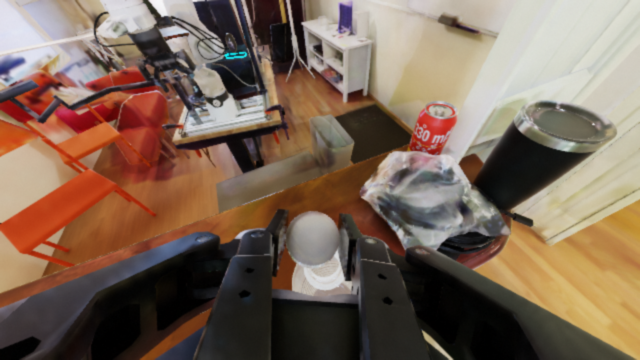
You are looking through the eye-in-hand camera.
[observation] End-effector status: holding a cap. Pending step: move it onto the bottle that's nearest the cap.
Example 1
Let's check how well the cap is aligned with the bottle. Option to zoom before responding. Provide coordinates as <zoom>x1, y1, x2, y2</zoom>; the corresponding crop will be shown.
<zoom>250, 200, 360, 310</zoom>
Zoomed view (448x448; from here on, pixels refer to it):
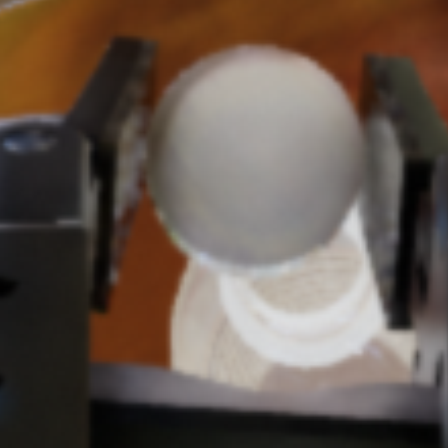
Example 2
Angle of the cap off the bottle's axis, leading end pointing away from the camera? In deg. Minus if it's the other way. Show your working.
Leading end at (253,169)
10 mm back along its center line: (254,156)
If it were straight, that would be at (245,140)
The difference has a component of 16.8 px nearer to the camera
At about 6.73 px/mm, that's 16.8 / 6.73 = 2.5 mm
Its rear end leans asin(2.5 / 10) = 14° that way, so its leading end points further from the camera
So: 14
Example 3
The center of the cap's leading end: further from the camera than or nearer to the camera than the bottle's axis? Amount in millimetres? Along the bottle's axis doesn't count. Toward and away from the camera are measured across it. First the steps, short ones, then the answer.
Leading end at (253,169), bottle at (300,243)
Gap along the axis ≈ 25.7 mm
Pushed straight on, it lands at (270,231)
Its miss has a component of 19.8 px further from the camera
Scale that way ≈ 5.88 px/mm
Offset = 19.8 / 5.88 = 3.4 mm
So: further, 3.4 mm
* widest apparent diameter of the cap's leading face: 210 px
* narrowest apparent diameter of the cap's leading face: 205 px
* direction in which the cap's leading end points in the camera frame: [-0.05, 0.45, 0.89]
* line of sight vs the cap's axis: 10 degrees
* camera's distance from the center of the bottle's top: 15.3 cm
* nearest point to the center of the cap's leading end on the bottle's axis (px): (288,183)
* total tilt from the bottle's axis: 15 degrees
